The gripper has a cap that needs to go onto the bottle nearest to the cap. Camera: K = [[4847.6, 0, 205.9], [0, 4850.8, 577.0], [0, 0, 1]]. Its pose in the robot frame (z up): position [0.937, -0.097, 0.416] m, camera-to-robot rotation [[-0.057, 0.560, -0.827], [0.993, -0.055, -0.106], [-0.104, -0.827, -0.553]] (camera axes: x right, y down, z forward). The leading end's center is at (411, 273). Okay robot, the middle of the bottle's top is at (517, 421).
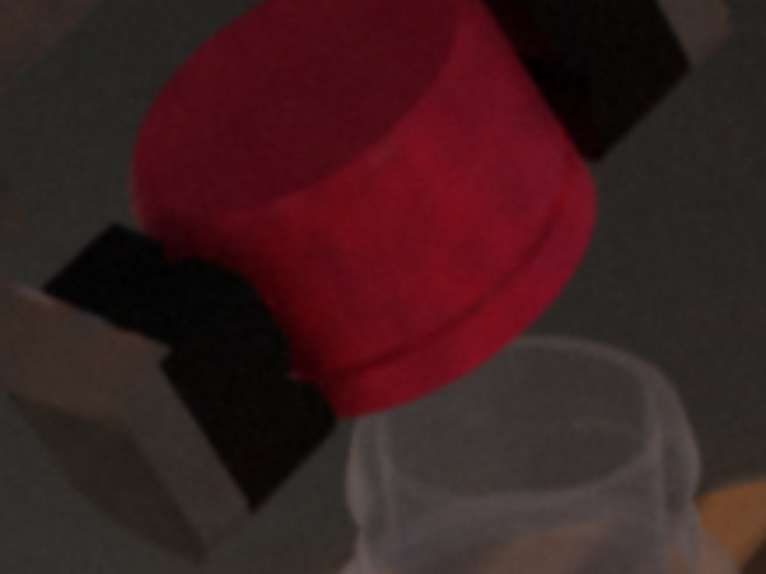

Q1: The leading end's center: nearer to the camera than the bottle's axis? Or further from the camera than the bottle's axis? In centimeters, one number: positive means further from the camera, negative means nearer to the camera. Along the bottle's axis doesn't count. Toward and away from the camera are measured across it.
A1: 0.43
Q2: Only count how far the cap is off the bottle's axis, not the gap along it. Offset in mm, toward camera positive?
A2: -4.3 mm
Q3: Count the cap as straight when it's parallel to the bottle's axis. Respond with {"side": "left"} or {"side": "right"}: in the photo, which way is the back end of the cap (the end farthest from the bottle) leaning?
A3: {"side": "left"}
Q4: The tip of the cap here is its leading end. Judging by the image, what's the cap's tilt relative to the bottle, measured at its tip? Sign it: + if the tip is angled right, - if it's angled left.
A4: 22°
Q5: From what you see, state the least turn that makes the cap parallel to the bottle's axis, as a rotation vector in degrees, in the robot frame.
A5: [-22, -7, 0]
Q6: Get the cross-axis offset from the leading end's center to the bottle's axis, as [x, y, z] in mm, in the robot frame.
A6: [3.9, 7.3, 0.0]
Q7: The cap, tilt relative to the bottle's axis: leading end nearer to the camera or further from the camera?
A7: Further
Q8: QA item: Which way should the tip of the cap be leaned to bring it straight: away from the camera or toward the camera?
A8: The tip should be leaned 6° toward the camera.
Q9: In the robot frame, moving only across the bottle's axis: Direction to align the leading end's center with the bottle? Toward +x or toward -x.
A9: +x
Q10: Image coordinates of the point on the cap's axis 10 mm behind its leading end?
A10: (351, 178)
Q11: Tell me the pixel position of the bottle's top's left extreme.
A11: (350, 435)
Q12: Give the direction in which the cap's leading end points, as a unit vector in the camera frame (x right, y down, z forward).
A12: [0.47, 0.68, 0.56]
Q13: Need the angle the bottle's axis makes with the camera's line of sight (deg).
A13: 58
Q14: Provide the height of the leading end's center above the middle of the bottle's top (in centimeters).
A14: 1.13
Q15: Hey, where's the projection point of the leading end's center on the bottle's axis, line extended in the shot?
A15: (507, 294)
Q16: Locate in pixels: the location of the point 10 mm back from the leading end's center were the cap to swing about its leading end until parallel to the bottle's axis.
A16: (400, 158)
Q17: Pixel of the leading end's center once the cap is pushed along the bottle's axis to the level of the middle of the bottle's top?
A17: (423, 399)
